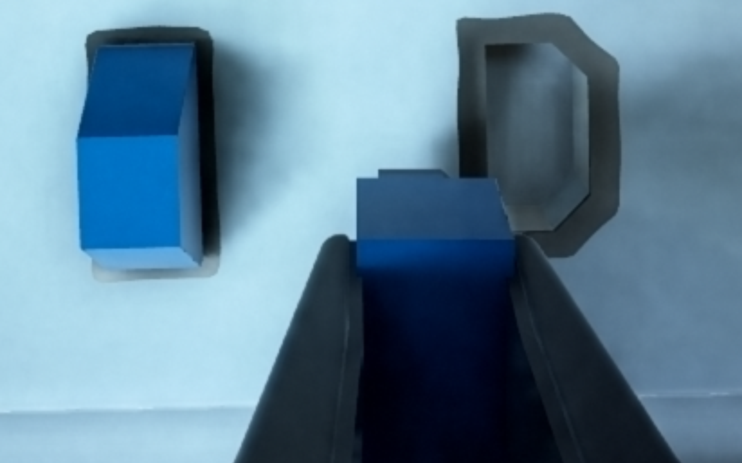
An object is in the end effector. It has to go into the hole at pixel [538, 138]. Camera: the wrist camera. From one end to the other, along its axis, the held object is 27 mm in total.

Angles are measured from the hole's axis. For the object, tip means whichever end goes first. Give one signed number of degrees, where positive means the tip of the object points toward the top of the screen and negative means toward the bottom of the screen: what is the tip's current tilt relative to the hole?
4.0
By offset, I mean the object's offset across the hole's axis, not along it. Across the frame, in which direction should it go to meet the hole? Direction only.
right
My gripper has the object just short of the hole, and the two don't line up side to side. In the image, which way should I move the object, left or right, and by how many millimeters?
Right, 12 mm
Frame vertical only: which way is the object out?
Toward the bottom
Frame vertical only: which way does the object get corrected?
Toward the top
